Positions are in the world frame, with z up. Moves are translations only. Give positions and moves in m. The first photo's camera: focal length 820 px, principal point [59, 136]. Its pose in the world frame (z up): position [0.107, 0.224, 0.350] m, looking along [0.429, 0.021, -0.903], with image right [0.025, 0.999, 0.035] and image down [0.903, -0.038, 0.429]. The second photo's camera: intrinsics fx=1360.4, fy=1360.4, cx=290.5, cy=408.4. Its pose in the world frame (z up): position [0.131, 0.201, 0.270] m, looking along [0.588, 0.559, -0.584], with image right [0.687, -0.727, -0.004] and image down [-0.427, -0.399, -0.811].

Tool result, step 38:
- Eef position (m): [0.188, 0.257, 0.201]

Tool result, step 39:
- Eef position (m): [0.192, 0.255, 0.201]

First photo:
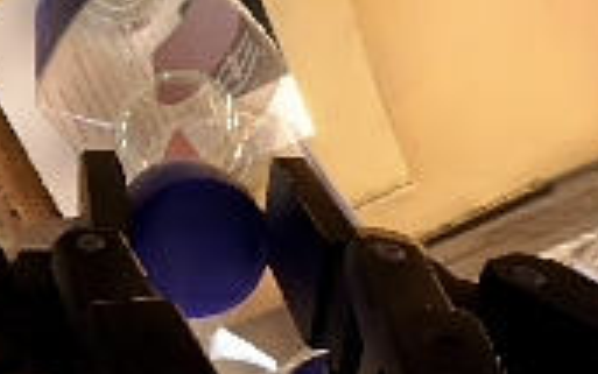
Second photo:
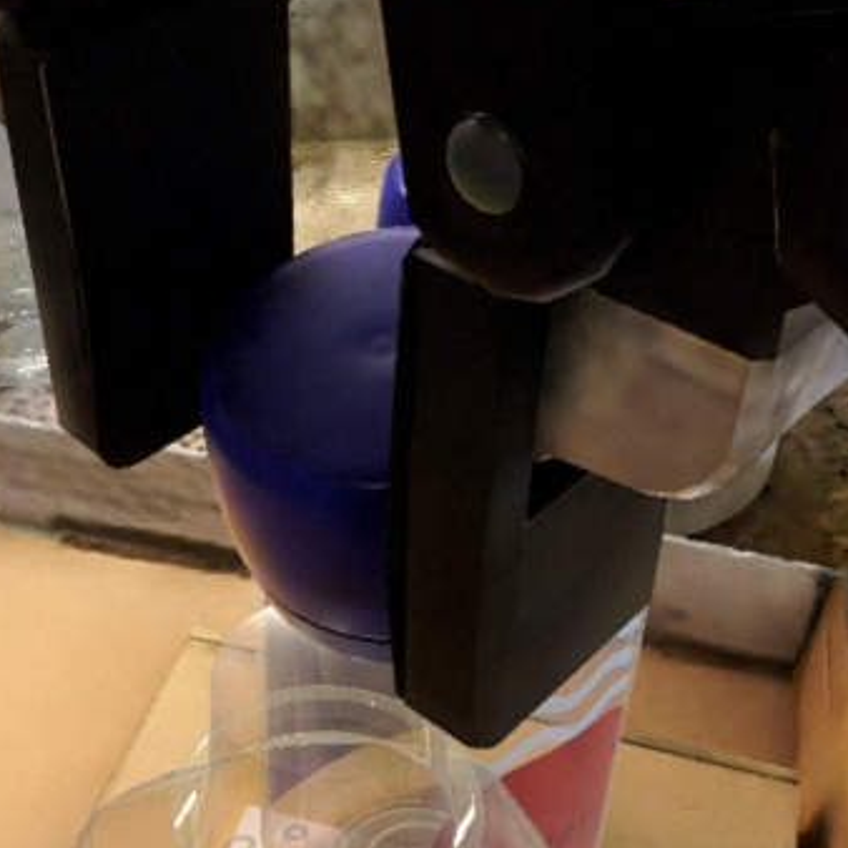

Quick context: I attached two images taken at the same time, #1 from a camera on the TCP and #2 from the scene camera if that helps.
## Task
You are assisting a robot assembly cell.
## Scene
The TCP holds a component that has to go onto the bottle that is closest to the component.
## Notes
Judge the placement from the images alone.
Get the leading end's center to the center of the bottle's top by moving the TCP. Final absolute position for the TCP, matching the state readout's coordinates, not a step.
[0.187, 0.260, 0.181]
